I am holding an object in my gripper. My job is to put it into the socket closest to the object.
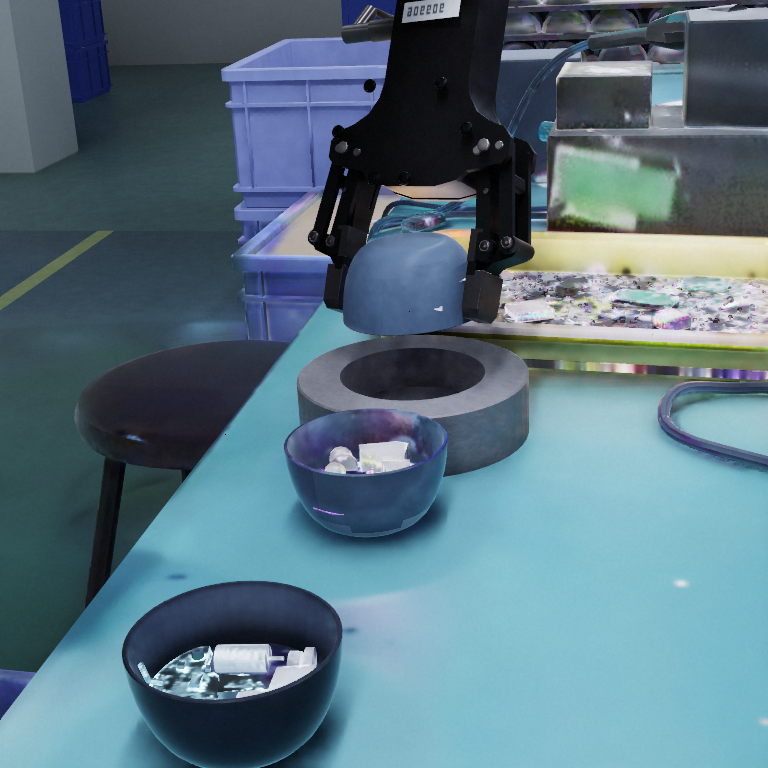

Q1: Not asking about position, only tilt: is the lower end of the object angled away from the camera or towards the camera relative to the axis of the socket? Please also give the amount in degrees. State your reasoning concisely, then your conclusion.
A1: If it were straight, the object would be seen about 72° from end-on
It's seen about 74° from end-on
Its top leans 74 - 72 = 2° away from the camera, so its lower end points towards the camera
=> 2° towards
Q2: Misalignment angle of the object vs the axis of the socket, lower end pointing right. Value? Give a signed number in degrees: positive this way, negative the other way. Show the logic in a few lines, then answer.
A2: Lower end at (414, 313)
30 mm back along its center line: (407, 246)
If it were straight, that would be at (411, 246)
The difference has a component of 4.4 px left
At about 2.35 px/mm, that's 4.4 / 2.35 = 1.9 mm
Its top leans asin(1.9 / 30) = 4° that way, so its lower end points right
=> +4
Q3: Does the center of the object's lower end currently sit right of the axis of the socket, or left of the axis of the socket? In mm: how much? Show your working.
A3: Lower end at (414, 313), socket at (412, 372)
Gap along the axis ≈ 26.1 mm
Pushed straight in, it lands at (416, 369)
Its miss has a component of 4.2 px right
Scale that way ≈ 2.27 px/mm
Offset = 4.2 / 2.27 = 1.9 mm
=> 1.9 mm right
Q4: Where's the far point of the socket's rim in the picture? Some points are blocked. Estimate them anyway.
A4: (411, 347)
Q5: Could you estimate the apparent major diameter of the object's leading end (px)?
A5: 142
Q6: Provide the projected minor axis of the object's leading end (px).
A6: 40
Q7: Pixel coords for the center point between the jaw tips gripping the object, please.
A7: (407, 313)
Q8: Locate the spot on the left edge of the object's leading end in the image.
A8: (343, 320)
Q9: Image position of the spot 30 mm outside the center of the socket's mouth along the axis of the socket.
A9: (409, 307)
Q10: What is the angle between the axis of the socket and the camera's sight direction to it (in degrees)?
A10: 69
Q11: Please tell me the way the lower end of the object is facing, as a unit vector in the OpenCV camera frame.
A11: [0.11, 0.94, 0.33]
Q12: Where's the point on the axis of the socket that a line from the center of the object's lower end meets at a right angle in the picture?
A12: (410, 316)
